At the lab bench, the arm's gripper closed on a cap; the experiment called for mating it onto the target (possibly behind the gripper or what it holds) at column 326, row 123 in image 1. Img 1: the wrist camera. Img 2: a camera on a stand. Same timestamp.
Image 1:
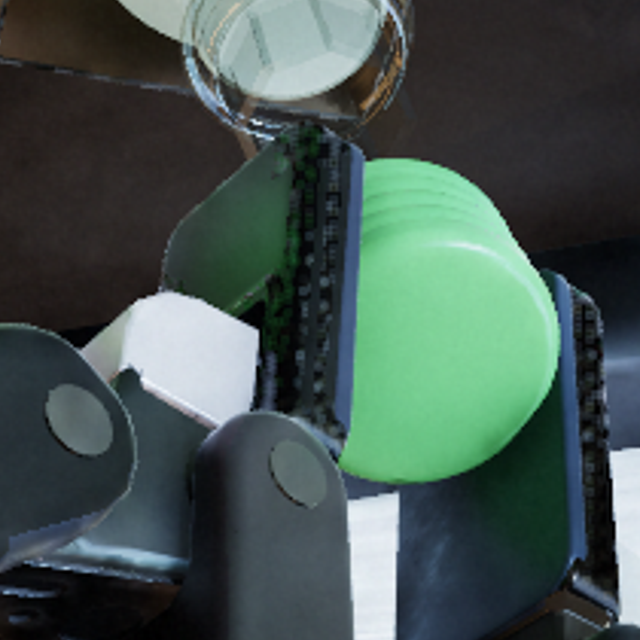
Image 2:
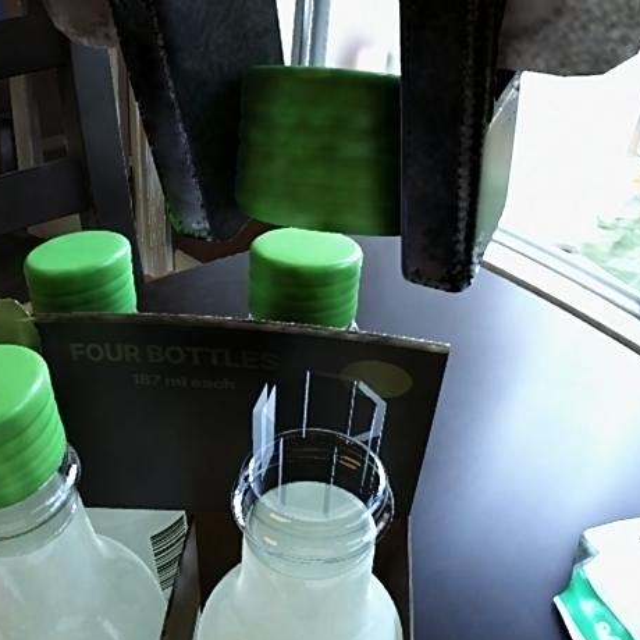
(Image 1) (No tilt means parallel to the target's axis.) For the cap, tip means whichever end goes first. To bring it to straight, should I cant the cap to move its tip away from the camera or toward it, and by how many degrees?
Tip toward the camera, 5.8°

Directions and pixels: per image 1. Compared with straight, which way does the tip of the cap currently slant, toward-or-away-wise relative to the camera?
Away from the camera

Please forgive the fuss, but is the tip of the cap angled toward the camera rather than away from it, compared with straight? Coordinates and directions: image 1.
No

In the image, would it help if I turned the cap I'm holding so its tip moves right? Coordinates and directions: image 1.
Yes

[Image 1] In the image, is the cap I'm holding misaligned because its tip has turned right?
No

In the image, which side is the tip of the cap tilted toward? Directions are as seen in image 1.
Left
